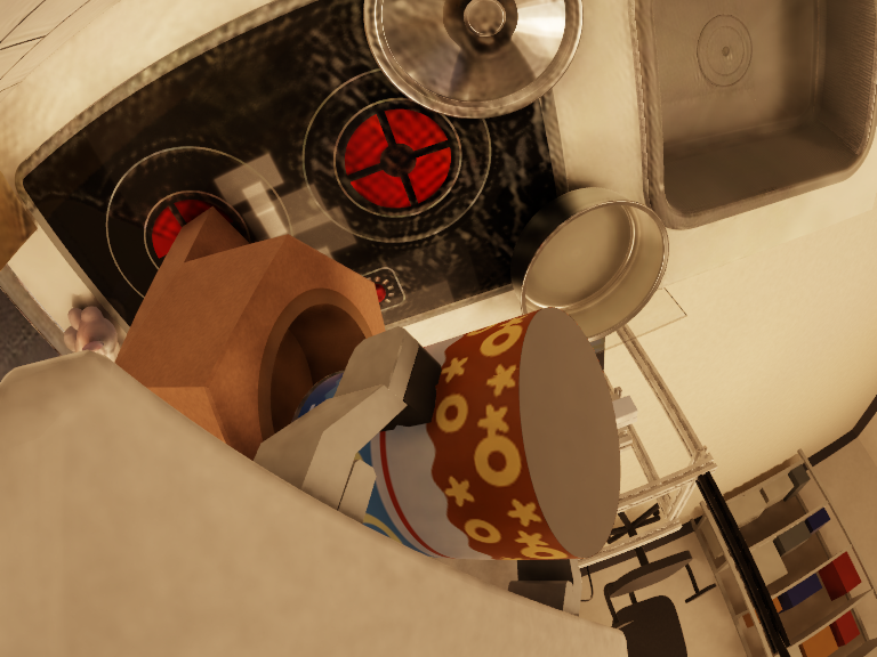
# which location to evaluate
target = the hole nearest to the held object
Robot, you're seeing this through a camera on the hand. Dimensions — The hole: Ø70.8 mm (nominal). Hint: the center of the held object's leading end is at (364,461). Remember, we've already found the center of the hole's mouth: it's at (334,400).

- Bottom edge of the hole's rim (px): (334,496)
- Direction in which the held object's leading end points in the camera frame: [-0.77, 0.27, 0.57]
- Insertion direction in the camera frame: [-0.94, 0.09, 0.34]
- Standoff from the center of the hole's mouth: 12.2 mm
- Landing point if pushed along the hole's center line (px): (335,459)
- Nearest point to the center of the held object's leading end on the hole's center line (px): (363,399)

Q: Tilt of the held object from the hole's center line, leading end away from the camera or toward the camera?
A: Away

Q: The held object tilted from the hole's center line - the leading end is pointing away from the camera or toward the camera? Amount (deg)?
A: 18.1° away

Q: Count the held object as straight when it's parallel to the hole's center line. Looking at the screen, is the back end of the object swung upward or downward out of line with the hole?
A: upward
